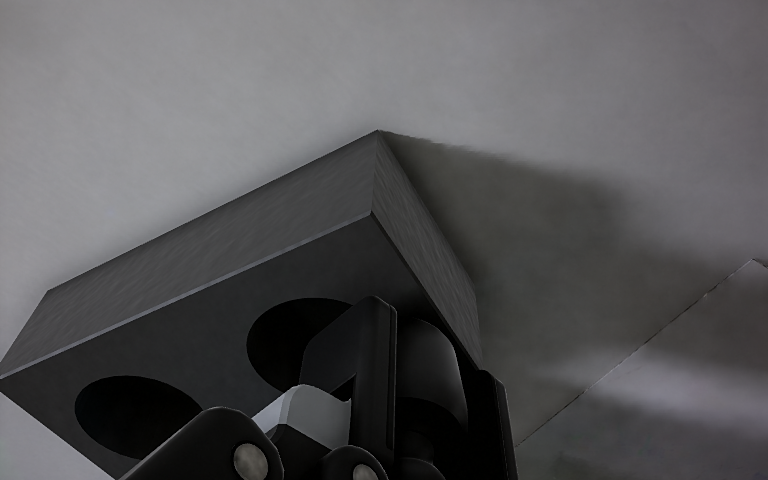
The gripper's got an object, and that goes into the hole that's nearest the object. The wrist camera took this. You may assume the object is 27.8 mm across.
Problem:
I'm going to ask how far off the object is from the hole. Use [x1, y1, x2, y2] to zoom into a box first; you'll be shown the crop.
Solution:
[210, 30, 660, 480]
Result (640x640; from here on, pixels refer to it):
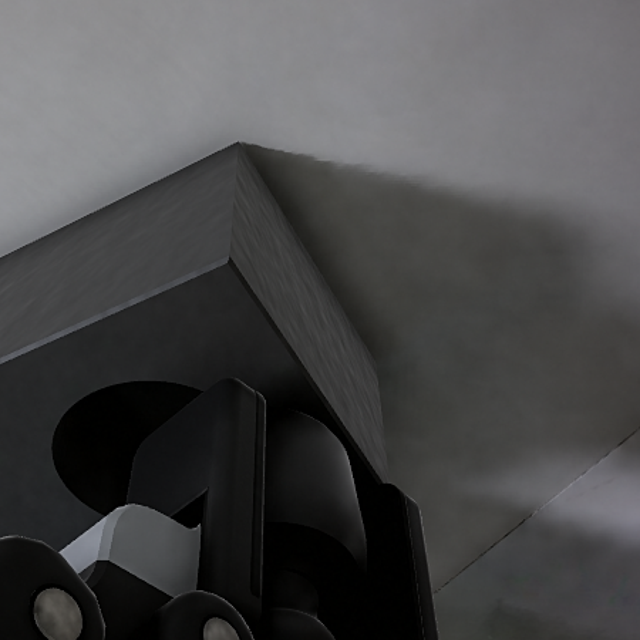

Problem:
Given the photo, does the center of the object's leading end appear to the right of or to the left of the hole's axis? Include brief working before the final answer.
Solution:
Leading end at (258, 474), hole at (157, 459)
Gap along the axis ≈ 2.8 mm
Pushed straight in, it lands at (259, 460)
Its miss has a component of 101.7 px to the right
Scale that way ≈ 6.48 px/mm
Offset = 101.7 / 6.48 = 15.7 mm
Answer: right

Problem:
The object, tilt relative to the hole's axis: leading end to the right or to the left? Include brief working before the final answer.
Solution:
Leading end at (258, 474)
20 mm back along its center line: (267, 575)
If it were straight, that would be at (255, 584)
The difference has a component of 10.7 px to the right
At about 7.42 px/mm, that's 10.7 / 7.42 = 1.4 mm
Its rear end leans asin(1.4 / 20) = 4° that way, so its leading end points to the left
Answer: left

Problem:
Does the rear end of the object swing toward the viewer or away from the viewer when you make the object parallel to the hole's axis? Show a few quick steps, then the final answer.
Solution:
If it were straight, the object would be seen about 47° from end-on
It's seen about 42° from end-on
Its rear end leans 47 - 42 = 5° toward the viewer, so its leading end points away from the viewer
Answer: away

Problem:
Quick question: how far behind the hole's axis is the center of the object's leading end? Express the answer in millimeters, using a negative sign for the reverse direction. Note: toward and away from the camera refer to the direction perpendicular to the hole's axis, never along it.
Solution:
-1.7

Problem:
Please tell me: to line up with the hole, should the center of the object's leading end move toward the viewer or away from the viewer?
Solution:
away
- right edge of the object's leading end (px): (348, 477)
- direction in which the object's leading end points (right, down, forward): [-0.05, -0.53, 0.85]
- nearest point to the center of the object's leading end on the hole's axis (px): (155, 473)
